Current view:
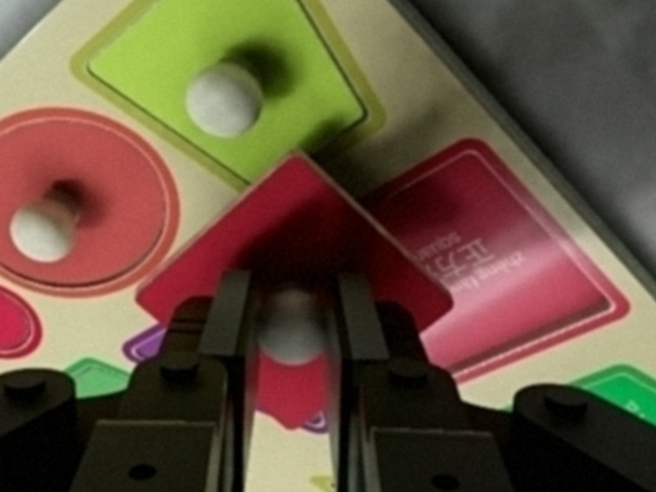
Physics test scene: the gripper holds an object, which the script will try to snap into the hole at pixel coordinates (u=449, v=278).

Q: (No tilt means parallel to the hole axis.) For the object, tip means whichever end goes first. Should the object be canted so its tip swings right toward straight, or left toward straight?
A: Right
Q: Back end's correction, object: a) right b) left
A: b
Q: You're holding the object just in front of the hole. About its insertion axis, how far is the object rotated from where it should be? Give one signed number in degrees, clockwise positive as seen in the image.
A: -2°
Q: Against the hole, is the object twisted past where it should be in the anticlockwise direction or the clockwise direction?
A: anticlockwise
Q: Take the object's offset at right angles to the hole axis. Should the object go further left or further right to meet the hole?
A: right
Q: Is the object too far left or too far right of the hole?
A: left
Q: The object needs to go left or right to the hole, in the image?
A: Right
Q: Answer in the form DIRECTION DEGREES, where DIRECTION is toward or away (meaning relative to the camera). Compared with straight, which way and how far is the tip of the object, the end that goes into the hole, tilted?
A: away 13
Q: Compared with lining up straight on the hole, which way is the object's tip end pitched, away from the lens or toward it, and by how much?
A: Away from the lens, 13°
